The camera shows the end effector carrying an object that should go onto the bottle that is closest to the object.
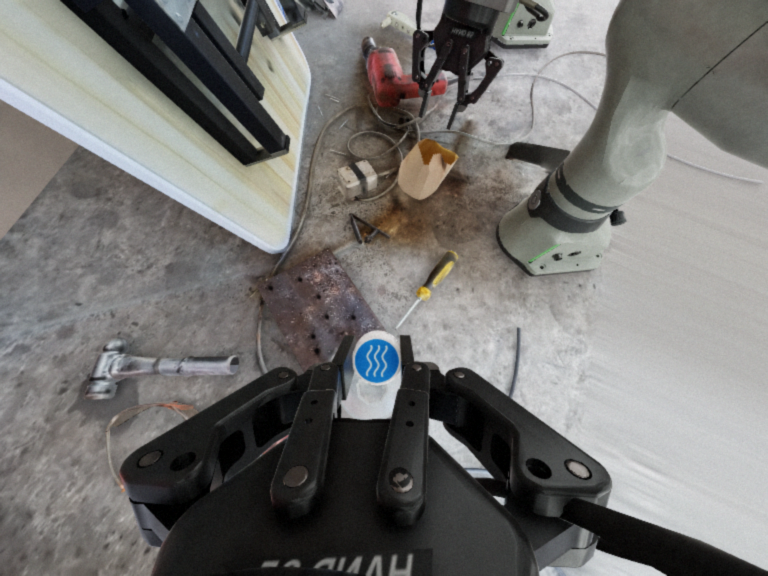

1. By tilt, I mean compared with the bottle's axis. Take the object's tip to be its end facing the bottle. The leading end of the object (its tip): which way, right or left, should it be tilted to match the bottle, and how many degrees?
Left, 5°
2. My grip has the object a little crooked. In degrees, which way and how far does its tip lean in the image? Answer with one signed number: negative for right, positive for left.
-5°
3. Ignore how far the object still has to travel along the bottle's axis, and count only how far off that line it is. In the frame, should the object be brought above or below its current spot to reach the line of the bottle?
Below
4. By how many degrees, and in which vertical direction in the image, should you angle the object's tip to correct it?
19° down
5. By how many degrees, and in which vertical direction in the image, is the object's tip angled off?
19° up
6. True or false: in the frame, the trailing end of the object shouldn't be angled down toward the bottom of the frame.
True
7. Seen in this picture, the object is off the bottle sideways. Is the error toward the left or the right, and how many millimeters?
Toward the right, 3 mm
